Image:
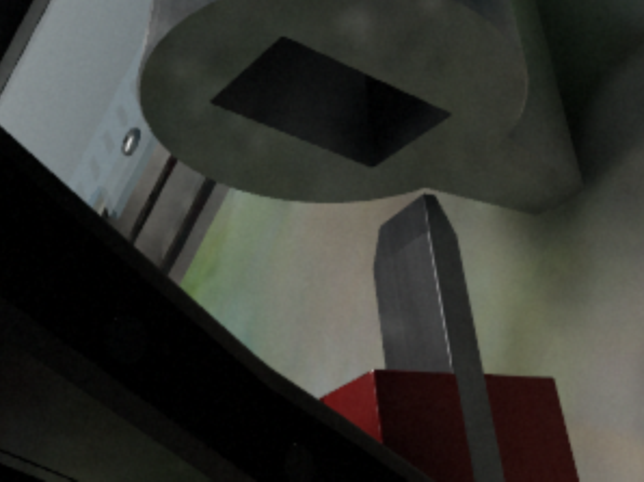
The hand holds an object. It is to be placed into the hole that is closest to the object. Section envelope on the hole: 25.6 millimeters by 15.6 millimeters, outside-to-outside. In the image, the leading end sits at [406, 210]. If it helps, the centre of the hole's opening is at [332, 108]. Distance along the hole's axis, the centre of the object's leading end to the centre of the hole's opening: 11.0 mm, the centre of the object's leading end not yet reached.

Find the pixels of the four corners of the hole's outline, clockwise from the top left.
[208, 102], [282, 35], [453, 114], [372, 168]
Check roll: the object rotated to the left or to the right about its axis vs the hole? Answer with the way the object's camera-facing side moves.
Left
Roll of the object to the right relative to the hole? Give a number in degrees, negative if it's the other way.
-9
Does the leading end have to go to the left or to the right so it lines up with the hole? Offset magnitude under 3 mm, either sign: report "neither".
Left
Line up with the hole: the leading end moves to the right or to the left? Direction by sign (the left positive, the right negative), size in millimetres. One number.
8.2
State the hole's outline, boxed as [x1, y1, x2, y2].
[208, 35, 453, 168]
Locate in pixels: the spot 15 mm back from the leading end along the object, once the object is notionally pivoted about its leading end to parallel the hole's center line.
[418, 342]
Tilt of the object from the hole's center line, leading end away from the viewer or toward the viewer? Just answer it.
Toward
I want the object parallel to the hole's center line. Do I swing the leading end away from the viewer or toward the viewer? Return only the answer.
Away
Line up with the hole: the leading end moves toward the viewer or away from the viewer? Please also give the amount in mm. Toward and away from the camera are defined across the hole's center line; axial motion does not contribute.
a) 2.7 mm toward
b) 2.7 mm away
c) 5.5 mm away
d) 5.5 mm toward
d
